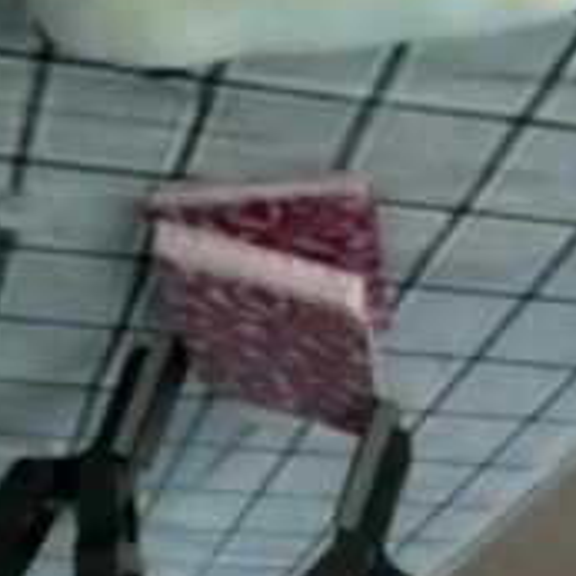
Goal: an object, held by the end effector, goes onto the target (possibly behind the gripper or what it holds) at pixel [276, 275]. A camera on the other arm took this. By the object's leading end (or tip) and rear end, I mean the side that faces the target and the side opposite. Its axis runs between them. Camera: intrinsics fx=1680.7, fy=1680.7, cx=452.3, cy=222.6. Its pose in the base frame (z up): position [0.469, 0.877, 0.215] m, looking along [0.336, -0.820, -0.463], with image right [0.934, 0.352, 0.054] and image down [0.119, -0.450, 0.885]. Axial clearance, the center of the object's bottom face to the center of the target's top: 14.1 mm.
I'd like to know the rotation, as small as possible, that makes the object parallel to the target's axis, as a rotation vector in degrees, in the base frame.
[-7, 20, 0]
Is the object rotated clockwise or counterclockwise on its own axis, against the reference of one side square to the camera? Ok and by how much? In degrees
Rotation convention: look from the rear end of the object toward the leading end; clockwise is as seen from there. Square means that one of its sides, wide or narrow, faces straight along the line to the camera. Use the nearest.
16° counterclockwise
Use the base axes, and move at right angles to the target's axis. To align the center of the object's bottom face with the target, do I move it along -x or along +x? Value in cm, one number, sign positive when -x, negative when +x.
0.05
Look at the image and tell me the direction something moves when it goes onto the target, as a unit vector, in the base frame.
[0.00, 0.00, -1.00]
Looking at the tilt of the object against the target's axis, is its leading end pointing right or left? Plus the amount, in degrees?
21° right
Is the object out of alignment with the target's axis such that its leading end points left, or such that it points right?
right
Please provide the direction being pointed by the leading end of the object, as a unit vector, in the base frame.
[0.34, 0.12, -0.93]
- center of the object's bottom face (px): (278, 322)
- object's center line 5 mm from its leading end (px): (271, 337)
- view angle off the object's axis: 69°
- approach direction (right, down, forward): [-0.05, -0.88, 0.46]
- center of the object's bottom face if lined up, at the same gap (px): (276, 321)
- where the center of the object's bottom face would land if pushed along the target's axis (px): (277, 275)
